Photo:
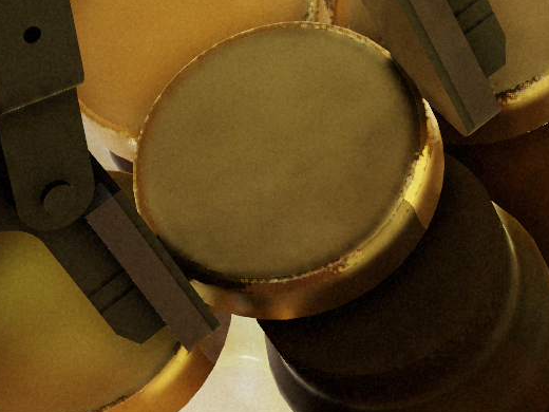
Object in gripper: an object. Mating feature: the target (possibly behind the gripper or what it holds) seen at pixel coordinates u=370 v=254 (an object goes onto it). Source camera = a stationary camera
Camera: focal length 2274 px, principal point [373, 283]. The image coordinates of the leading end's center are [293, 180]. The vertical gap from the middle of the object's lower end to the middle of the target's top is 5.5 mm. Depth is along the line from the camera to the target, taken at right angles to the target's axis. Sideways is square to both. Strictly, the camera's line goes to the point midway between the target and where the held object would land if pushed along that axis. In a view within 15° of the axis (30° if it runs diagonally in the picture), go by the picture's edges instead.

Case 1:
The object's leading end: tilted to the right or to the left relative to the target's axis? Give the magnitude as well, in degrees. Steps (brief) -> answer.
Leading end at [293, 180]
10 mm back along its center line: [277, 151]
If it were straight, that would be at [274, 149]
The difference has a component of 1.3 px to the right
At about 6.2 px/mm, that's 1.3 / 6.2 = 0.2 mm
Its upper end leans asin(0.2 / 10) = 1° that way, so its leading end points to the left
Answer: Left, 1°

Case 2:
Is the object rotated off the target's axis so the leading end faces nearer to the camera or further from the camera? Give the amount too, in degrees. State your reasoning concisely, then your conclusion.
If it were straight, the object would be seen about 35° from end-on
It's seen about 32° from end-on
Its upper end leans 35 - 32 = 3° nearer to the camera, so its leading end points further from the camera
Answer: Further, 3°

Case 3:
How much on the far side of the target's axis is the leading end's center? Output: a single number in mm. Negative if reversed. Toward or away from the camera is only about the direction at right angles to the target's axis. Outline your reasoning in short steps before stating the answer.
Leading end at [293, 180], target at [370, 254]
Gap along the axis ≈ 5.5 mm
Pushed straight on, it lands at [303, 196]
Its miss has a component of 84.6 px further from the camera
Scale that way ≈ 5.05 px/mm
Offset = 84.6 / 5.05 = 16.8 mm
Answer: +16.8

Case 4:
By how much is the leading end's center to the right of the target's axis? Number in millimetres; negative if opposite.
-4.7
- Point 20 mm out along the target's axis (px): [336, 195]
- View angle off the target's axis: 32°
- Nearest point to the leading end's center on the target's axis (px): [361, 238]
